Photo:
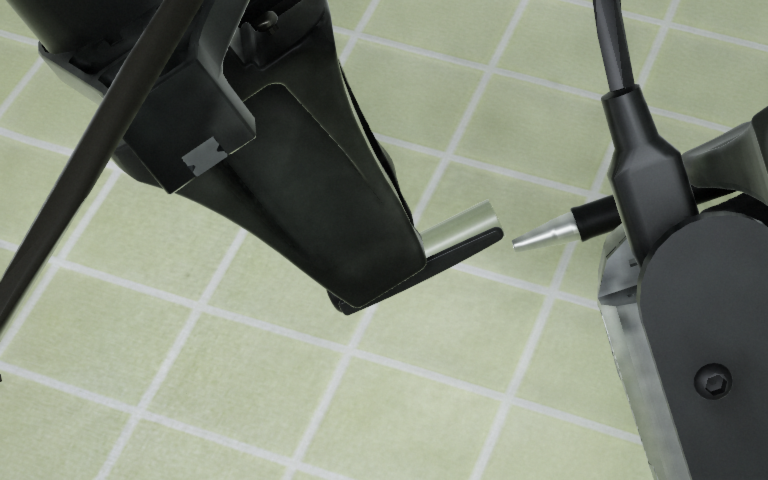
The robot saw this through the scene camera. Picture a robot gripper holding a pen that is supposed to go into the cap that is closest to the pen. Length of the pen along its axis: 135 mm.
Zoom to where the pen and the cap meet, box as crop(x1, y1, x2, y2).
crop(450, 120, 640, 310)
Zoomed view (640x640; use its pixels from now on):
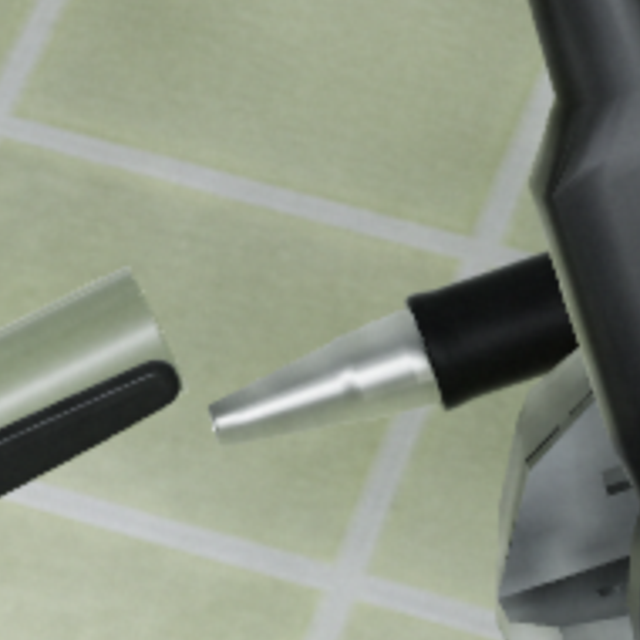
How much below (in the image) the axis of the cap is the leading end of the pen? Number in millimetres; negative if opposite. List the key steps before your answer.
Leading end at (214, 426), cap at (158, 327)
Gap along the axis ≈ 0.5 mm
Pushed straight in, it lands at (207, 430)
Its miss has a component of 113.4 px down in the image
Scale that way ≈ 14.32 px/mm
Offset = 113.4 / 14.32 = 7.9 mm
So: 7.9
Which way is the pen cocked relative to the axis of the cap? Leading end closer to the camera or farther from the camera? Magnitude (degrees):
3° closer
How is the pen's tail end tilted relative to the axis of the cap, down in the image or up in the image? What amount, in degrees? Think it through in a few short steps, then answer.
Leading end at (214, 426)
20 mm back along its center line: (487, 333)
If it were straight, that would be at (474, 300)
The difference has a component of 36.0 px down in the image
At about 14.44 px/mm, that's 36.0 / 14.44 = 2.5 mm
Its tail end leans asin(2.5 / 20) = 7° that way, so its leading end points up in the image
So: 7° down
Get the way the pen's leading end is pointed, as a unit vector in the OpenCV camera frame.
[-0.95, 0.32, 0.05]
